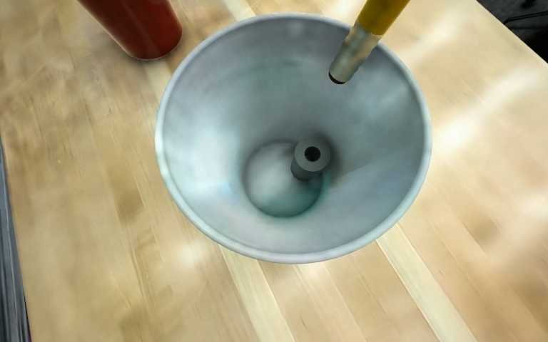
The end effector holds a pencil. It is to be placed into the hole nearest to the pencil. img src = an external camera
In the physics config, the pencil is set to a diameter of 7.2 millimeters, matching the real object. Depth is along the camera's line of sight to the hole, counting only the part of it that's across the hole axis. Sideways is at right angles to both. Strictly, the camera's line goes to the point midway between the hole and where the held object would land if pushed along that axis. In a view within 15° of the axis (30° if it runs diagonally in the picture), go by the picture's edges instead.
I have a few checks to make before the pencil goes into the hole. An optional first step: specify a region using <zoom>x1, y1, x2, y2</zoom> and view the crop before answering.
<zoom>230, 0, 450, 220</zoom>
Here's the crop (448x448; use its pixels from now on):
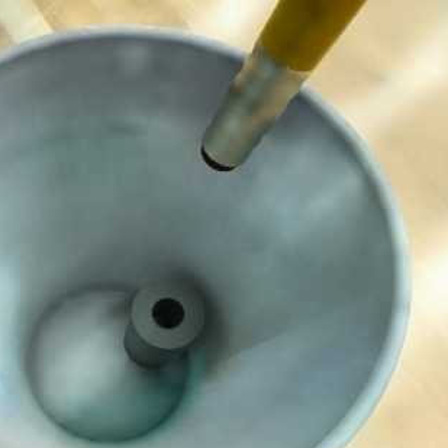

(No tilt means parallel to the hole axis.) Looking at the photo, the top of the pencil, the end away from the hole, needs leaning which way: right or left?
left

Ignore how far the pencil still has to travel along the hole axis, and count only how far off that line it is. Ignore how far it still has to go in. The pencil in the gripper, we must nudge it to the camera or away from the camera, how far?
Away from the camera, 7 mm.

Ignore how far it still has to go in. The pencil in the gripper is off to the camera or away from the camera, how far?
To the camera, 7 mm.

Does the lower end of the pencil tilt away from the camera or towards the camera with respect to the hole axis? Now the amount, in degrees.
9° towards

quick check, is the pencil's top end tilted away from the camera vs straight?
yes

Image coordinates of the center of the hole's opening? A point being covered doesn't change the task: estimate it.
(168, 313)

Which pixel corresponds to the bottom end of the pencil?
(217, 157)

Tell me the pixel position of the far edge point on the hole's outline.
(174, 299)

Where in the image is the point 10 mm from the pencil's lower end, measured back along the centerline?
(261, 92)

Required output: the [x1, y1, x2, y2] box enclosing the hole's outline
[151, 298, 184, 328]

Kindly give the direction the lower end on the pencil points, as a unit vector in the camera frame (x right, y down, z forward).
[-0.18, 0.29, 0.94]

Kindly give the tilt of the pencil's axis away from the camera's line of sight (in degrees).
53

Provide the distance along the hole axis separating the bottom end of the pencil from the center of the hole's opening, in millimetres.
82

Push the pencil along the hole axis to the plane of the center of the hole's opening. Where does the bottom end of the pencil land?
(147, 323)

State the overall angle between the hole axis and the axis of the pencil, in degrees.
13
